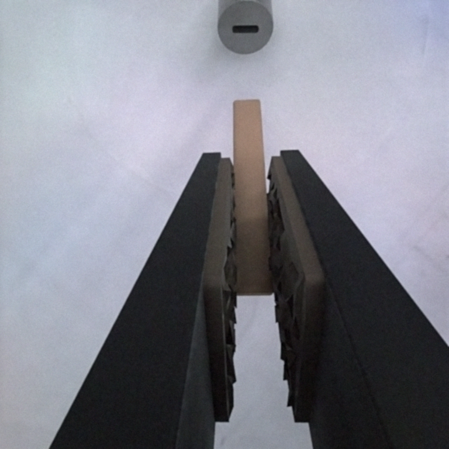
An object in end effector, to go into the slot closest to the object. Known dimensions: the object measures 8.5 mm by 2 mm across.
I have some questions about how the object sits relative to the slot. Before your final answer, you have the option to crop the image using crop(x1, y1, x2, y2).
crop(120, 0, 350, 230)
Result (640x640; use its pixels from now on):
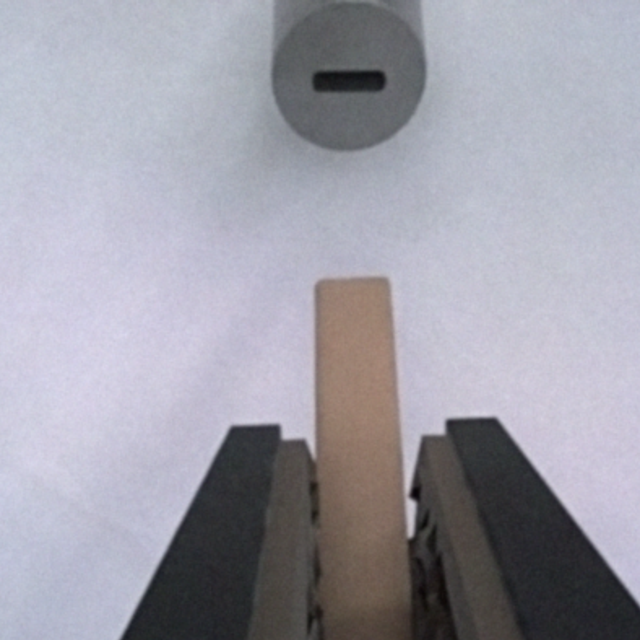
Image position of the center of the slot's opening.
(348, 81)
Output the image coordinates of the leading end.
(352, 281)
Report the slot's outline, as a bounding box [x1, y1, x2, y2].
[311, 70, 386, 92]
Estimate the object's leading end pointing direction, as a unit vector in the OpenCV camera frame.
[0.01, -0.84, 0.54]
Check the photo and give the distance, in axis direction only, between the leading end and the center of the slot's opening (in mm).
29.5 mm
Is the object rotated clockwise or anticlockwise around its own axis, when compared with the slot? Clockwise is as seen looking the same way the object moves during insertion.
anticlockwise
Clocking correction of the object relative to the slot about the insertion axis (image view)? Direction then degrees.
CW 2 deg
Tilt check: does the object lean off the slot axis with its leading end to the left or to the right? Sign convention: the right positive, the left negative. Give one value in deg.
0
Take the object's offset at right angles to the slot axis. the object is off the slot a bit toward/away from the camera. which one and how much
away, 4.9 mm
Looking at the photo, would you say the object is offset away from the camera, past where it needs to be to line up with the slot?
Yes
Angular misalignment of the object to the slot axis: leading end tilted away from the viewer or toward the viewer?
away
